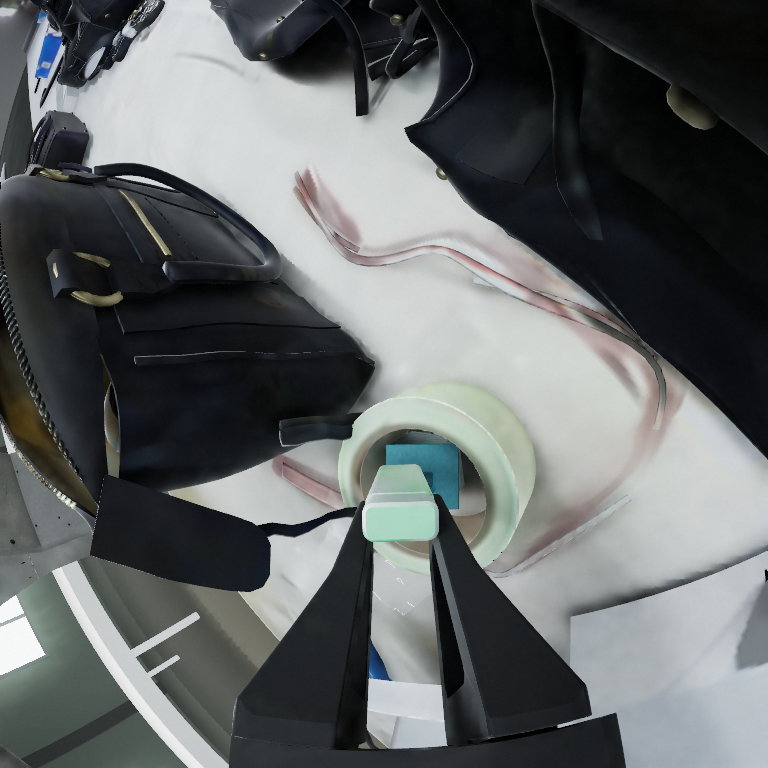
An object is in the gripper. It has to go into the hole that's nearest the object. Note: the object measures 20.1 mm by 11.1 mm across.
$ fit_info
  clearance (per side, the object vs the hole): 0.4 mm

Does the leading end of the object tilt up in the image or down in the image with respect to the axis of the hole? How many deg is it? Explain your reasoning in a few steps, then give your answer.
Leading end at [399, 476]
50 mm back along its center line: [400, 496]
If it were straight, that would be at [398, 486]
The difference has a component of 9.6 px down in the image
At about 2.84 px/mm, that's 9.6 / 2.84 = 3.4 mm
Its back end leans asin(3.4 / 50) = 4° that way, so its leading end points up in the image
Answer: up, 4 degrees

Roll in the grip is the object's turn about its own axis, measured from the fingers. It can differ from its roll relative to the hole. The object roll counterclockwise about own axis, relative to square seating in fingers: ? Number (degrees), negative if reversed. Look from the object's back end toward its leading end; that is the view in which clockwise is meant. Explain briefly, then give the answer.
Across its leading end, its midline runs from [378, 476] to [421, 475]
Square in the fingers, that would run from [378, 476] to [421, 475]
So it's rolled about 0°
Answer: 0

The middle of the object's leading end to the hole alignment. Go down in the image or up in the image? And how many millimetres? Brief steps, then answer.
Leading end at [399, 476], hole at [416, 483]
Gap along the axis ≈ 21.0 mm
Pushed straight in, it lands at [400, 473]
Its miss has a component of 10.1 px up in the image
Scale that way ≈ 1.88 px/mm
Offset = 10.1 / 1.88 = 5.4 mm
Answer: down, 5.4 mm

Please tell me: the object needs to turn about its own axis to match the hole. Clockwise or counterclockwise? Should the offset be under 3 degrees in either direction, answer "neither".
neither
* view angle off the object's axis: 8 degrees
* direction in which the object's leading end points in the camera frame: [0.04, 0.09, 0.99]
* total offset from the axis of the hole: 10.0 mm
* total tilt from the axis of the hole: 4 degrees
